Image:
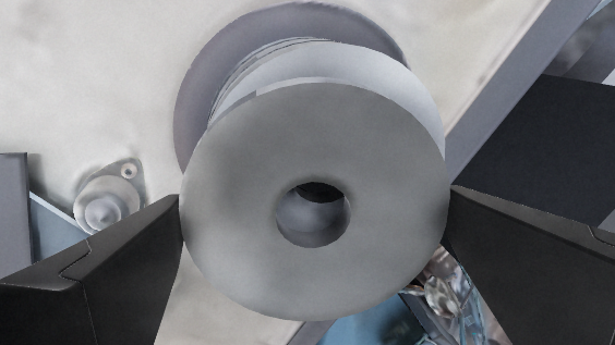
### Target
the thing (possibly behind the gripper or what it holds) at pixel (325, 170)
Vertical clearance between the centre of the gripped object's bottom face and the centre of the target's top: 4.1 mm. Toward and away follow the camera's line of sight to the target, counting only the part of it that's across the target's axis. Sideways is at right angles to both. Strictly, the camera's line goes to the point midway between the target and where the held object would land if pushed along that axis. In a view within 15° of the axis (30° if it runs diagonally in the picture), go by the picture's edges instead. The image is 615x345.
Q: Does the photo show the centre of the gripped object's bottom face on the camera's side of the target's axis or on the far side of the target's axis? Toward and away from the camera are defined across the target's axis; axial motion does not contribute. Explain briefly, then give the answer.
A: Leading end at (309, 201), target at (325, 170)
Gap along the axis ≈ 4.1 mm
Pushed straight on, it lands at (306, 195)
Its miss has a component of 12.4 px away from the camera
Scale that way ≈ 2.95 px/mm
Offset = 12.4 / 2.95 = 4.2 mm
Answer: Far side

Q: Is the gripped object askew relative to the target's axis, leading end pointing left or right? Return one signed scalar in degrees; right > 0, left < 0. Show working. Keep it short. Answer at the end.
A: Leading end at (309, 201)
10 mm back along its center line: (314, 219)
If it were straight, that would be at (317, 219)
The difference has a component of 3.2 px left
At about 3.7 px/mm, that's 3.2 / 3.7 = 0.9 mm
Its rear end leans asin(0.9 / 10) = 5° that way, so its leading end points right
Answer: 5

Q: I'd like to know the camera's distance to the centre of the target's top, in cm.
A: 11.4 cm
